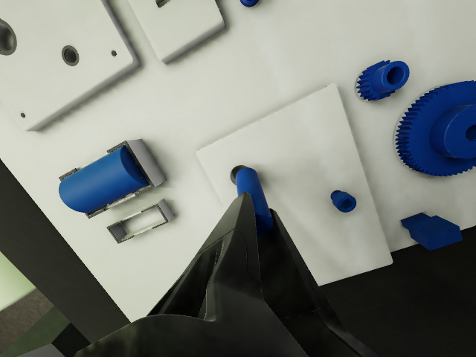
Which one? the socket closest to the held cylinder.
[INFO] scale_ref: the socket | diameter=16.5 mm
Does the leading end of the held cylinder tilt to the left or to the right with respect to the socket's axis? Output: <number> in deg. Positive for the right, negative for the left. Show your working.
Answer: Leading end at (246, 177)
30 mm back along its center line: (252, 202)
If it were straight, that would be at (245, 191)
The difference has a component of 8.6 px to the right
At about 1.74 px/mm, that's 8.6 / 1.74 = 4.9 mm
Its tail end leans asin(4.9 / 30) = 9° that way, so its leading end points to the left
So: -9
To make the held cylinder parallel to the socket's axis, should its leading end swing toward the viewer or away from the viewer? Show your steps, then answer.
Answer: Leading end at (246, 177)
30 mm back along its center line: (252, 202)
If it were straight, that would be at (245, 191)
The difference has a component of 11.1 px away from the viewer
At about 1.62 px/mm, that's 11.1 / 1.62 = 6.9 mm
Its tail end leans asin(6.9 / 30) = 13° that way, so its leading end points toward the viewer
So: Away
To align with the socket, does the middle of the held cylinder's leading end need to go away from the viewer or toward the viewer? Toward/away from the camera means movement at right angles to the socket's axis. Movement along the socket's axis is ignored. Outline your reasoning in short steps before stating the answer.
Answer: Leading end at (246, 177), socket at (241, 176)
Gap along the axis ≈ 4.7 mm
Pushed straight in, it lands at (246, 175)
Its miss has a component of 1.6 px toward the viewer
Scale that way ≈ 1.29 px/mm
Offset = 1.6 / 1.29 = 1.2 mm
So: Away
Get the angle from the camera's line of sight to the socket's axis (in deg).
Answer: 15°
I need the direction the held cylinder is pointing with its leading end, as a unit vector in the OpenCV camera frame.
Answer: [-0.07, -0.50, 0.86]
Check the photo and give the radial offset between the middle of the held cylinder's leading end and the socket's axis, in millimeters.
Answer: 4.1 mm
